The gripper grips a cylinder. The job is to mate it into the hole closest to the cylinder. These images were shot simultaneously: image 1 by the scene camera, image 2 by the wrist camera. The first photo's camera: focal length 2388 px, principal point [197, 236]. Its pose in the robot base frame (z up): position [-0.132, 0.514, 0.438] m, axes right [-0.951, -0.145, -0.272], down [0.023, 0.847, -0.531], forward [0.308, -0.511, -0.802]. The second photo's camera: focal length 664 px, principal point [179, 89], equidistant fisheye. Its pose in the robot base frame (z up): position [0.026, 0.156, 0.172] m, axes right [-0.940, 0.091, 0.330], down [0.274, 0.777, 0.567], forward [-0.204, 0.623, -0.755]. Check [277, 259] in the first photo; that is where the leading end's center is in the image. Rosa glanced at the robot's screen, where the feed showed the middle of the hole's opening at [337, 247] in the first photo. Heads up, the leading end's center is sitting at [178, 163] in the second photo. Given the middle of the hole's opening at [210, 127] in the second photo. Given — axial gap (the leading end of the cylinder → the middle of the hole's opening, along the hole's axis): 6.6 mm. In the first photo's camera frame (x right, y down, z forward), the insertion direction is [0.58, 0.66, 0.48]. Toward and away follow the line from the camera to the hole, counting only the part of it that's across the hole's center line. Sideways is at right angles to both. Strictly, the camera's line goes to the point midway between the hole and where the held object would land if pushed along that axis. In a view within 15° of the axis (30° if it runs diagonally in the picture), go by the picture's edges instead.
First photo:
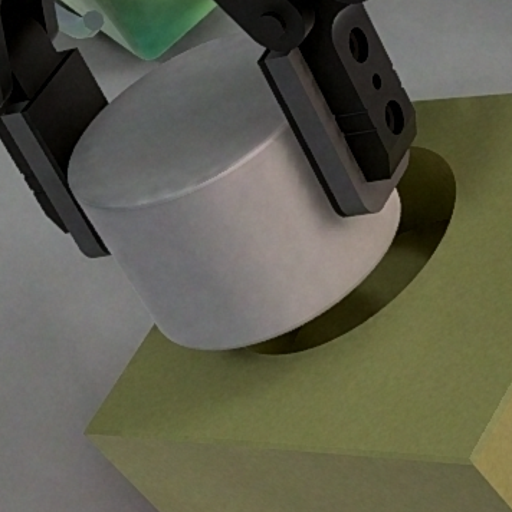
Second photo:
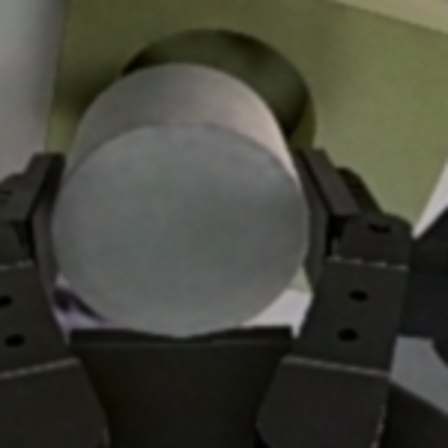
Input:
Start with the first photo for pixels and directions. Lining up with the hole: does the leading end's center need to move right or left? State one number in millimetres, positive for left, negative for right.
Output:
-10
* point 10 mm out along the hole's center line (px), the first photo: [309, 214]
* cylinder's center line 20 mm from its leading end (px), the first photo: [231, 182]
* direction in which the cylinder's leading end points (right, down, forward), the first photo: [0.46, 0.75, 0.48]
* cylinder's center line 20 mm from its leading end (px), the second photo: [179, 201]
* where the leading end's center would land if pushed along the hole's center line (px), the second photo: [180, 150]
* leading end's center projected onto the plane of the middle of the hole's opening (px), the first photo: [296, 281]
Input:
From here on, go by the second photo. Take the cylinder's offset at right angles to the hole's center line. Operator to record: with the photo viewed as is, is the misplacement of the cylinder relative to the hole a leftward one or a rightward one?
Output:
Leftward
